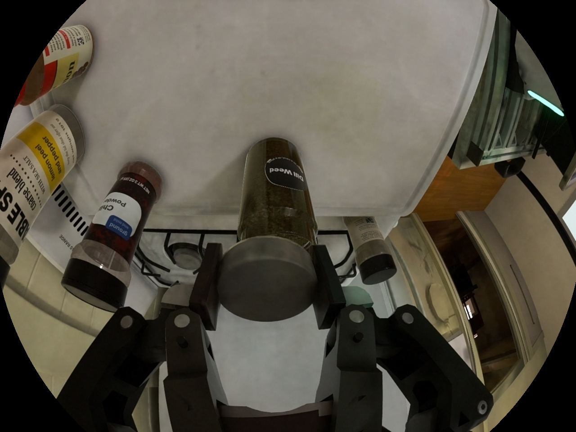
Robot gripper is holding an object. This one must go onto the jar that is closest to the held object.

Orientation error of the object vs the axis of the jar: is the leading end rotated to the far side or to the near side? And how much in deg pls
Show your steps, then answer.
If it were straight, the object would be seen about 64° from end-on
It's seen about 46° from end-on
Its rear end leans 64 - 46 = 18° to the near side, so its leading end points to the far side
Answer: 18° to the far side
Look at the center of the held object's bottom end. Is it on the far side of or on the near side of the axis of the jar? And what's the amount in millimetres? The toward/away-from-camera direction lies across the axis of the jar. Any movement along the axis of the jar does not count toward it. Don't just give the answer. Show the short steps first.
Leading end at (266, 274), jar at (279, 255)
Gap along the axis ≈ 10.1 mm
Pushed straight on, it lands at (265, 256)
Its miss has a component of 0.1 px to the near side
Scale that way ≈ 1.02 px/mm
Offset = 0.1 / 1.02 = 0.1 mm
Answer: 0.1 mm to the near side
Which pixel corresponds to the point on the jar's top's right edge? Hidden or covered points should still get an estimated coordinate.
(317, 253)
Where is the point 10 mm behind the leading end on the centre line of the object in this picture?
(267, 290)
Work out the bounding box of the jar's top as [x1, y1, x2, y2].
[240, 232, 318, 272]
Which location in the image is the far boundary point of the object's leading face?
(269, 302)
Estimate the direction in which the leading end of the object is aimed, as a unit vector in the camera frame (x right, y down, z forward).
[-0.10, -0.49, 0.86]
